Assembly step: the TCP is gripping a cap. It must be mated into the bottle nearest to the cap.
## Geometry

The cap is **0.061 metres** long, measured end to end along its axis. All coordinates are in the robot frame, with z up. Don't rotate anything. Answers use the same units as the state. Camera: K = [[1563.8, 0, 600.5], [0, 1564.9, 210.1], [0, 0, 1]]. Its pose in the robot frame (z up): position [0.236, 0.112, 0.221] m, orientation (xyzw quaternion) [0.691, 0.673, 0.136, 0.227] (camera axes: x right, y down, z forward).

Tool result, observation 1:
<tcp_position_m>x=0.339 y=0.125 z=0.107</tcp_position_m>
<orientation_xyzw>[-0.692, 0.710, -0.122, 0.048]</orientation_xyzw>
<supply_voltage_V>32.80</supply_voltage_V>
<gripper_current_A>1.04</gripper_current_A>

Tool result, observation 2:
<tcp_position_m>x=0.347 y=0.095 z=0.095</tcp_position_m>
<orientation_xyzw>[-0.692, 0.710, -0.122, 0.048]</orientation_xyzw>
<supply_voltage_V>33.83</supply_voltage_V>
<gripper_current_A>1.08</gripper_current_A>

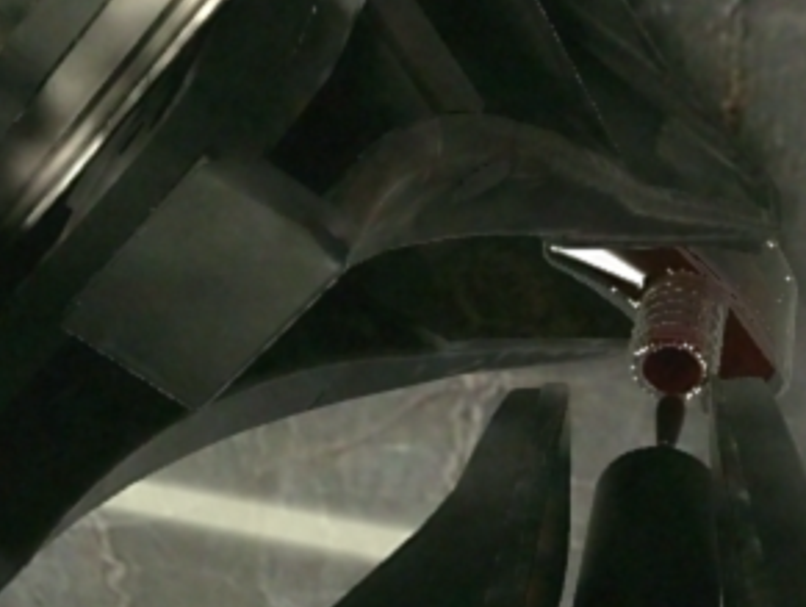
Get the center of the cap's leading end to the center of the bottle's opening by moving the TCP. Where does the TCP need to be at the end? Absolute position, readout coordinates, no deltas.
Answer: x=0.342 y=0.095 z=0.094
